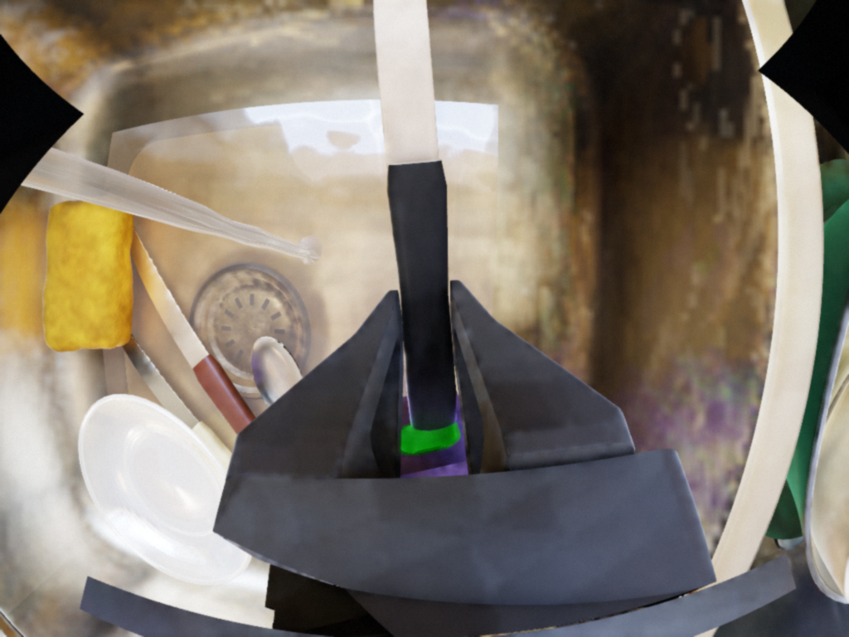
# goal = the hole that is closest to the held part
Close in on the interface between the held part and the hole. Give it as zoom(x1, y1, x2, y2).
zoom(310, 290, 540, 520)
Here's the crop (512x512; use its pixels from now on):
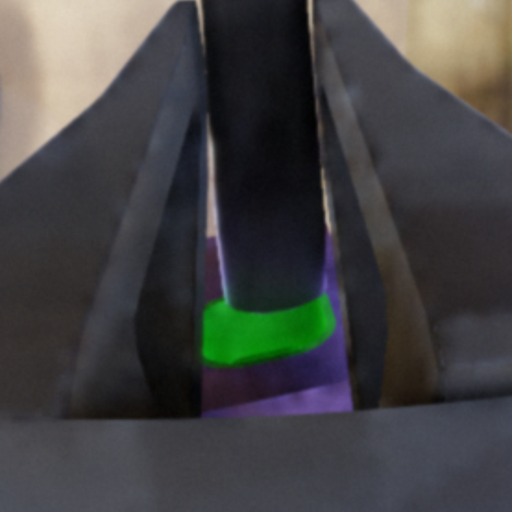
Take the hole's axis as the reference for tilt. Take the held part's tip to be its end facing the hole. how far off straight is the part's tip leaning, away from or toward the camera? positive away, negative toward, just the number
+2°
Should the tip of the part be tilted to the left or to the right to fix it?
The tip should be tilted to the right.
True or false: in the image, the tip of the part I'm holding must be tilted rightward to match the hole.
True
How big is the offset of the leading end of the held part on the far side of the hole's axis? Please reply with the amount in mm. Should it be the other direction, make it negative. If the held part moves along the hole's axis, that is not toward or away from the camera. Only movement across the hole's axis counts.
3.2
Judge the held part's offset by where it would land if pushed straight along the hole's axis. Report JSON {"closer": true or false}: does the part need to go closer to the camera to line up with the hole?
{"closer": true}
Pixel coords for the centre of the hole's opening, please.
[260, 324]
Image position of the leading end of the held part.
[275, 300]
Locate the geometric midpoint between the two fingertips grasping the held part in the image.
[256, 25]
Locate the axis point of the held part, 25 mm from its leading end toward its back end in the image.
[267, 186]
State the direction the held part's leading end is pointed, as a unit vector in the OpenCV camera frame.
[0.06, 0.86, 0.51]
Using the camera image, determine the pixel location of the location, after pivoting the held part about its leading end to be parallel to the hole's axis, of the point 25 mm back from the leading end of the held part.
[253, 184]
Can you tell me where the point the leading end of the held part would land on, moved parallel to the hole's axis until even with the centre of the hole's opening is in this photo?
[277, 307]
